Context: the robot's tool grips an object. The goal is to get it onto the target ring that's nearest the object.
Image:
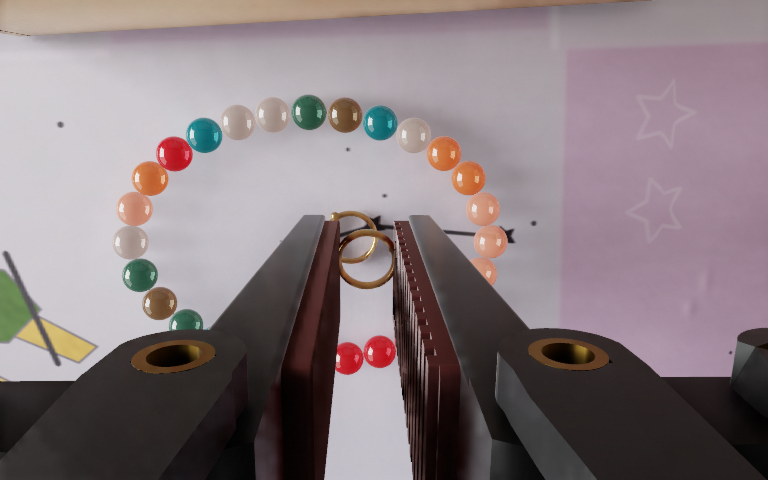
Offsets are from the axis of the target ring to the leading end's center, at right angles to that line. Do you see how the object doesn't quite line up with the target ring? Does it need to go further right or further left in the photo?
It needs to go further left.
